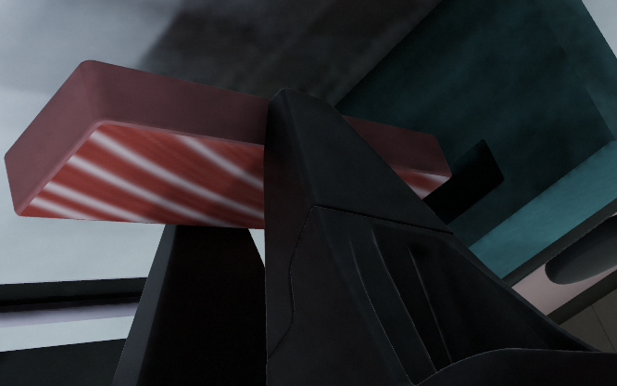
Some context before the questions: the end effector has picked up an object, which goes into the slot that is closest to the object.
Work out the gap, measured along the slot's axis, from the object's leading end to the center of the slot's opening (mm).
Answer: 11.6
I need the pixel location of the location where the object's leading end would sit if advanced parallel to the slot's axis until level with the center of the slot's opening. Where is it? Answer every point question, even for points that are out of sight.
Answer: x=439, y=190
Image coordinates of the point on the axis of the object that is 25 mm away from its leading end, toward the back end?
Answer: x=317, y=175
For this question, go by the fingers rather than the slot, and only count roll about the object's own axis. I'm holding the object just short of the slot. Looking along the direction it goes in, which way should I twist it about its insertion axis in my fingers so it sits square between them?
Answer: Counterclockwise
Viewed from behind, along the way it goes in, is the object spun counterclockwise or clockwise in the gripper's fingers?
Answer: clockwise
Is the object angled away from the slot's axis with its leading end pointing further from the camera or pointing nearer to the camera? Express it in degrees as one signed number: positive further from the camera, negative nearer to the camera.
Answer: +1
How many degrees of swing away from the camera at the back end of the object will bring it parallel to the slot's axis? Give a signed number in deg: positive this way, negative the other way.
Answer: +1
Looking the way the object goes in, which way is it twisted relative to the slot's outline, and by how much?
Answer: Clockwise, 2°
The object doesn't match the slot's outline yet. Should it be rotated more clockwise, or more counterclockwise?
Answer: It should be rotated more counterclockwise.
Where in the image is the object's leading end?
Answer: x=405, y=186
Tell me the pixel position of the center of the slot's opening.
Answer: x=453, y=191
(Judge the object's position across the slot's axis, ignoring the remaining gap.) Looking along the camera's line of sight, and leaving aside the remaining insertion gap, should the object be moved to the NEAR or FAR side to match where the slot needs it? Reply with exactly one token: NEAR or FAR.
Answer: NEAR
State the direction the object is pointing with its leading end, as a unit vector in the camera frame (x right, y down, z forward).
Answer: [0.59, 0.08, 0.81]
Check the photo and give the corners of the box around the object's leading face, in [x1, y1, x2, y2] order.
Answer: [358, 134, 455, 236]
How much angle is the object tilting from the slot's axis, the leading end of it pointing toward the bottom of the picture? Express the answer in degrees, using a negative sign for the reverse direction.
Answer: +1
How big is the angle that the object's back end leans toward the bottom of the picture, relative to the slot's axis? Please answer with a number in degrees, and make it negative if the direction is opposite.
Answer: -1
